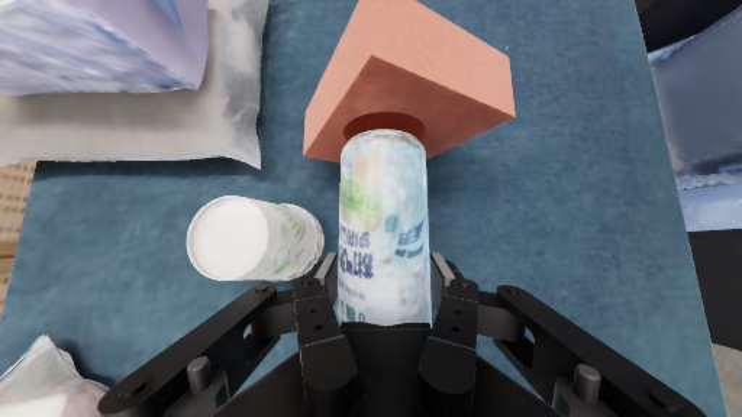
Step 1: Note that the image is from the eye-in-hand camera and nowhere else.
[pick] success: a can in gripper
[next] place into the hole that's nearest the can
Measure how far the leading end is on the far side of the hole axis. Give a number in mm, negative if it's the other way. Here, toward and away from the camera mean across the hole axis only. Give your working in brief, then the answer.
Leading end at [383, 146], hole at [384, 134]
Gap along the axis ≈ 12.6 mm
Pushed straight in, it lands at [382, 128]
Its miss has a component of 6.1 px toward the camera
Scale that way ≈ 0.7 px/mm
Offset = 6.1 / 0.7 = 8.7 mm
Answer: -8.7
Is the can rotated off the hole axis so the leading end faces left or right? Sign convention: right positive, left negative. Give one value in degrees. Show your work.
Leading end at [383, 146]
50 mm back along its center line: [383, 221]
If it were straight, that would be at [383, 221]
The difference has a component of 0.1 px left
At about 1.59 px/mm, that's 0.1 / 1.59 = 0.1 mm
Its rear end leans asin(0.1 / 50) = 0° that way
Answer: 0
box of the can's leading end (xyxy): [346, 128, 420, 159]
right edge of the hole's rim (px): [425, 134]
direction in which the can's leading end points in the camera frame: [0.00, -0.99, 0.17]
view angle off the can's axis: 66°
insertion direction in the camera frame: [0.00, -0.99, 0.17]
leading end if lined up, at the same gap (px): [384, 151]
